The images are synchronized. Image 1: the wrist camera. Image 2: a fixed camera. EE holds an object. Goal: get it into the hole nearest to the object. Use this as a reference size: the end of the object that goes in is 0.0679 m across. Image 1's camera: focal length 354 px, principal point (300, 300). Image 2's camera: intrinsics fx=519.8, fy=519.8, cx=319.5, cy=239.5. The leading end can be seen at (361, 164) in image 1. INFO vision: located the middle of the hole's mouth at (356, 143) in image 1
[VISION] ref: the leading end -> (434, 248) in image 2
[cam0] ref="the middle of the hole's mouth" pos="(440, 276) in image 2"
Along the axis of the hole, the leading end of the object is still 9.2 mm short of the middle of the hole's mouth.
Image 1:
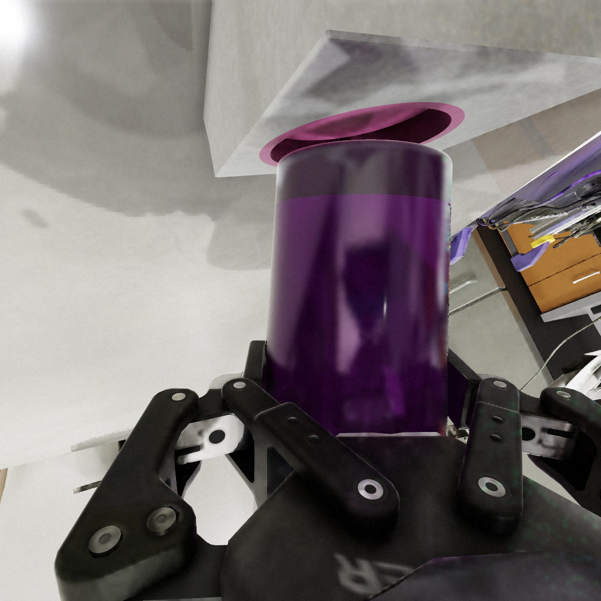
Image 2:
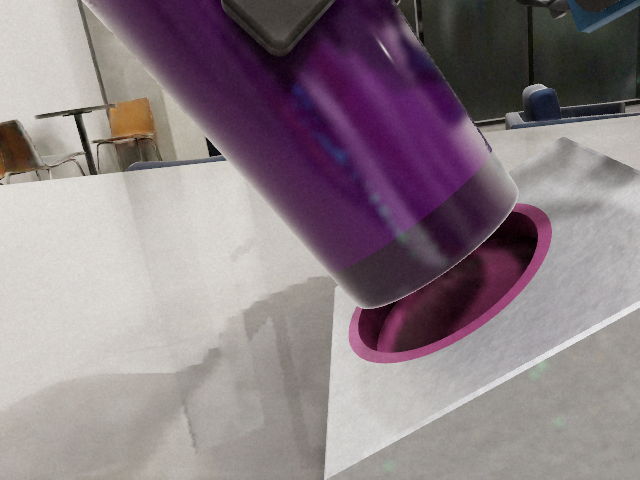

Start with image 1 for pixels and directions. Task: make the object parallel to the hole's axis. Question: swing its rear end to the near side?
no
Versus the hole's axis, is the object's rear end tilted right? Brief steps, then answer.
Leading end at (361, 164)
50 mm back along its center line: (355, 289)
If it were straight, that would be at (375, 288)
The difference has a component of 19.4 px left
At about 2.43 px/mm, that's 19.4 / 2.43 = 8.0 mm
Its rear end leans asin(8.0 / 50) = 9° that way, so its leading end points right
Answer: no
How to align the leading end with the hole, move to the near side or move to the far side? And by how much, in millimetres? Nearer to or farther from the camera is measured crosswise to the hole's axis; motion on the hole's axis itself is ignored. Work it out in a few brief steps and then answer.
Image 1: leading end at (361, 164), hole at (356, 143)
Image 2: leading end at (434, 248), hole at (440, 276)
Let g be the gap along the axis, d the offset away from image 1's camera, and s the offset to the right in image 1
s ≈ 1.0 mm
In image 1 it looks 8.0 mm out along the axis: 0.97 g + 0.23 d = 8.0
In image 2 it looks 4.2 mm across the axis (right is positive): -0.89 d + 0.46 s = 4.2
Solving: g = 9.2 mm, d = -4.2 mm
Answer: 4.2 mm to the far side
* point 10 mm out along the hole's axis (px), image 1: (359, 169)
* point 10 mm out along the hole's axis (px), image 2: (424, 255)
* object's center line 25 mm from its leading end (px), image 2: (390, 191)
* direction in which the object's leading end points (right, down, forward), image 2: [0.62, 0.78, 0.08]
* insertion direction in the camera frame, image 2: [0.61, 0.75, 0.26]
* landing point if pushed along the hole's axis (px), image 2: (449, 268)
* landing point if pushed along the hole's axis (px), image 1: (358, 140)
